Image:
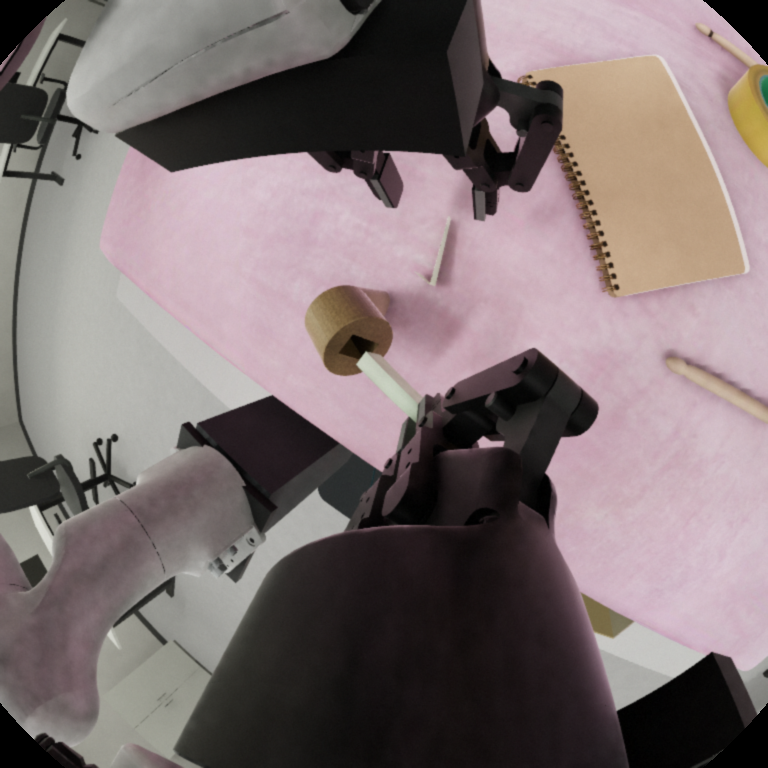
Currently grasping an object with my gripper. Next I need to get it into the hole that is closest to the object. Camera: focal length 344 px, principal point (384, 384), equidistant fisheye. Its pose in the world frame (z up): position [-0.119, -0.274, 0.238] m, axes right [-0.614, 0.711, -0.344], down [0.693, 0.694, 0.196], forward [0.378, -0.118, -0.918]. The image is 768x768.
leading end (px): (368, 359)
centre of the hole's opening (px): (359, 348)
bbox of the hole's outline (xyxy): [338, 334, 379, 361]
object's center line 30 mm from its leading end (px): (404, 392)
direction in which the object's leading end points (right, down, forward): [-0.68, -0.65, 0.34]
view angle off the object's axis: 65°
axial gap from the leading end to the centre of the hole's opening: 17.0 mm
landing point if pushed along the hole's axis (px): (357, 341)
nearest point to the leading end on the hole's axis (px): (370, 366)

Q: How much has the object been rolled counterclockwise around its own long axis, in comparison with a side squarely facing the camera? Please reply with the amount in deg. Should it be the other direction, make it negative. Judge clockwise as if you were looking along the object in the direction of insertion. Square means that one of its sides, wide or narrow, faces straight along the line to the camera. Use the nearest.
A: 14

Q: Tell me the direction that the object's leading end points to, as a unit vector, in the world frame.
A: [0.10, -0.97, -0.21]

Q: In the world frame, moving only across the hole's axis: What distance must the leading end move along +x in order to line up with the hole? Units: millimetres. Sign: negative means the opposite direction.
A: 4.0

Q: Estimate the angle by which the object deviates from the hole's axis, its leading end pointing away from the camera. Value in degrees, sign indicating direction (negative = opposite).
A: -13

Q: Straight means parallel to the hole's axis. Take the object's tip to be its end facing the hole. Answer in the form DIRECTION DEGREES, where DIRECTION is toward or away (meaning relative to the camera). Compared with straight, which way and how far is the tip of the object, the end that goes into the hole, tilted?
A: toward 13

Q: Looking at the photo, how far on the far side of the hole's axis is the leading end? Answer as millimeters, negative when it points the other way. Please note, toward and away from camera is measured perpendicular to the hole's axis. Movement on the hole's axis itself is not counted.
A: -6.7

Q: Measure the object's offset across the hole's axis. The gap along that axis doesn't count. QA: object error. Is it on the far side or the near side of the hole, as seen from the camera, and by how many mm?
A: Near side, 6.7 mm

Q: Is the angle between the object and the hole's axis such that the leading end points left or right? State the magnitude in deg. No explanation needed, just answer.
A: left, 13°

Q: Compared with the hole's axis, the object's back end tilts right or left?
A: right

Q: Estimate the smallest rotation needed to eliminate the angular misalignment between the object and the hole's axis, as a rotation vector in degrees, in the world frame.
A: [17, 3, -5]

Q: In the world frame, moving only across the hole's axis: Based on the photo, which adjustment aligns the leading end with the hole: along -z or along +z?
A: -z

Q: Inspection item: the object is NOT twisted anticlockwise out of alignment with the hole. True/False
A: True

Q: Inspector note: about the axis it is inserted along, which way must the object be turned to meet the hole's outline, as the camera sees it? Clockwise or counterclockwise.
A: counterclockwise
